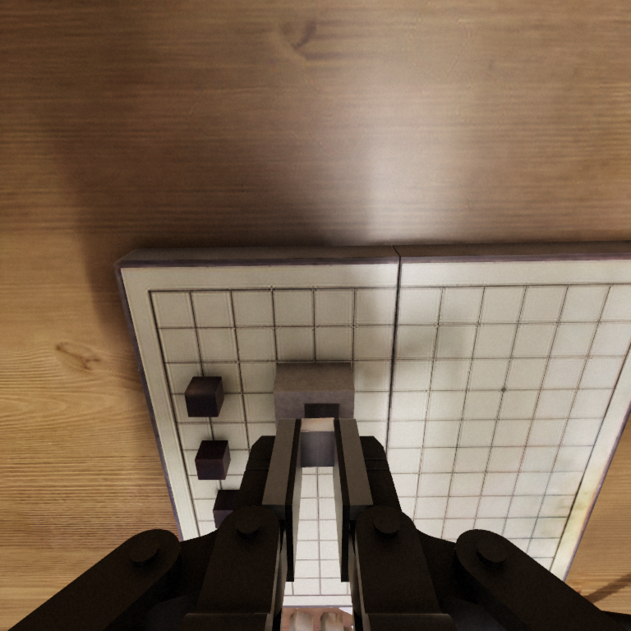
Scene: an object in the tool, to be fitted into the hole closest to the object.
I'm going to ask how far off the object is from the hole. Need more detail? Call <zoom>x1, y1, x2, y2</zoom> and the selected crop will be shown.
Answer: <zoom>250, 380, 360, 490</zoom>
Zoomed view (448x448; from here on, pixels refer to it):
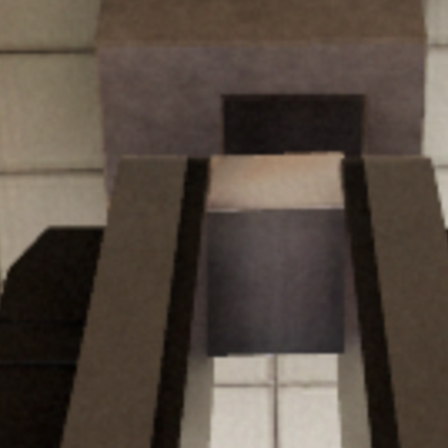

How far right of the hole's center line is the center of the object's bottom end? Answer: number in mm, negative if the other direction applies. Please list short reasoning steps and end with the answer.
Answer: Leading end at (275, 221), hole at (293, 154)
Gap along the axis ≈ 7.7 mm
Pushed straight in, it lands at (275, 157)
Its miss has a component of 18.3 px left
Scale that way ≈ 12.05 px/mm
Offset = 18.3 / 12.05 = 1.5 mm
Final answer: -1.5

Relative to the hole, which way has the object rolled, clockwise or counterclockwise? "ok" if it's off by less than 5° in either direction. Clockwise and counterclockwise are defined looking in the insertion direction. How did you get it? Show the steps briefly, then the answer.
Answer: Across its leading end, its midline runs from (204, 223) to (346, 219)
Matched to the hole, that would run from (204, 222) to (346, 221)
So it's rolled about 1° counterclockwise
Final answer: ok

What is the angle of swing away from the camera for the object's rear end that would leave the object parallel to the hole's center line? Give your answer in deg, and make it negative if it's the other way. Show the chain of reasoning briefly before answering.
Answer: Leading end at (275, 221)
10 mm back along its center line: (274, 279)
If it were straight, that would be at (275, 317)
The difference has a component of 33.3 px toward the camera
At about 10.62 px/mm, that's 33.3 / 10.62 = 3.1 mm
Its rear end leans asin(3.1 / 10) = 18° that way, so its leading end points away from the camera
Final answer: 18

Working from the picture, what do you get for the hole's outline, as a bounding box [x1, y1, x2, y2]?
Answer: [217, 93, 367, 212]

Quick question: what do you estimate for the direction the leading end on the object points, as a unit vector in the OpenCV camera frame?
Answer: [0.01, -0.11, 0.99]

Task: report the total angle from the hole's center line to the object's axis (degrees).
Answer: 18°
